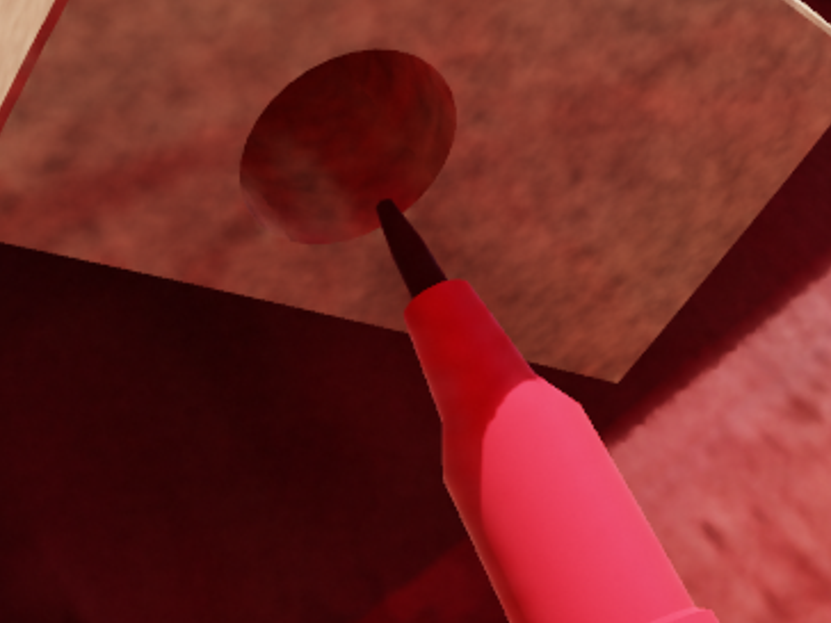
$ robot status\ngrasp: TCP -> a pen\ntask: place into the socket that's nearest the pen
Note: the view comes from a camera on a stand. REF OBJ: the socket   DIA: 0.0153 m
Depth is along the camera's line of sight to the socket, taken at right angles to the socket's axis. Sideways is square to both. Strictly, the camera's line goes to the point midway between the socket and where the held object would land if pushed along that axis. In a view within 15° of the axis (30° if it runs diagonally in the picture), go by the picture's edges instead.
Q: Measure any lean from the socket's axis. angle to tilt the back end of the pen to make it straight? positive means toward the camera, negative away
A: +14°
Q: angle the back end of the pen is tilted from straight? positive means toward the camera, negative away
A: -14°
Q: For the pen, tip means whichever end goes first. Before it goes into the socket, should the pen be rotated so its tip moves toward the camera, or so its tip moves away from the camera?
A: It should be rotated so its tip moves away from the camera.
